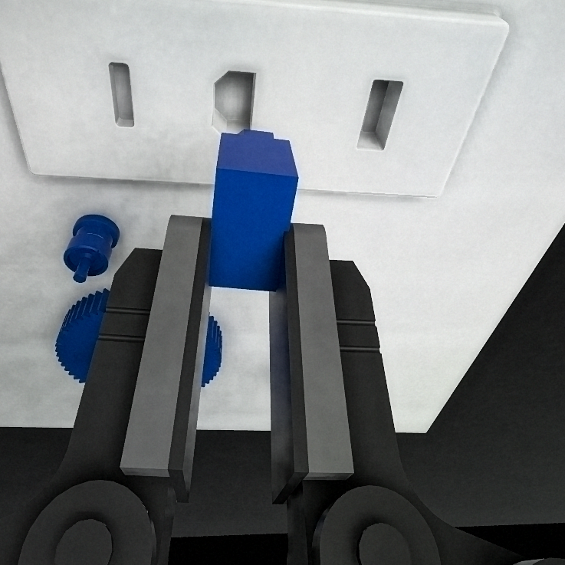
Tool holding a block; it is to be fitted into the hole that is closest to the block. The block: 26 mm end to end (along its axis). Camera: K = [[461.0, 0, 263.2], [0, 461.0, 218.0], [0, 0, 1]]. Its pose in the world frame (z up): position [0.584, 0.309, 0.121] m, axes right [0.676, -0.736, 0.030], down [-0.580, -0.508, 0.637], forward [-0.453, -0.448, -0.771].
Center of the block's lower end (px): (248, 169)
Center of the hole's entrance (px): (233, 108)
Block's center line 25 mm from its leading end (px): (249, 230)
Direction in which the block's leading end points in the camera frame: [-0.03, -0.48, 0.88]
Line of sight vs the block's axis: 22.6°
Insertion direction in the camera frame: [-0.03, -0.64, 0.77]
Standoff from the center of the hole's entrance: 27 mm
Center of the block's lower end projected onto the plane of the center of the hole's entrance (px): (247, 108)
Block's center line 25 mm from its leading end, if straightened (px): (249, 254)

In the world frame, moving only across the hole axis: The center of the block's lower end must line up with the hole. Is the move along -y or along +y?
+y

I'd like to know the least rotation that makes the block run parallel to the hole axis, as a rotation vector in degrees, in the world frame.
[7, -8, 0]

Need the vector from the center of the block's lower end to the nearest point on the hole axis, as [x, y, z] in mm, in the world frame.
[-2.4, 2.8, 0.0]

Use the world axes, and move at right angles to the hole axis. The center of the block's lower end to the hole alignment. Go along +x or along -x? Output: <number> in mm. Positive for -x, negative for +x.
2

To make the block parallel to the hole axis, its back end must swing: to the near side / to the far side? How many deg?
Far side, 10.8°

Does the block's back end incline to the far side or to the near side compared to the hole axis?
Near side

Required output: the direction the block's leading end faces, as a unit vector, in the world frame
[-0.14, -0.12, -0.98]
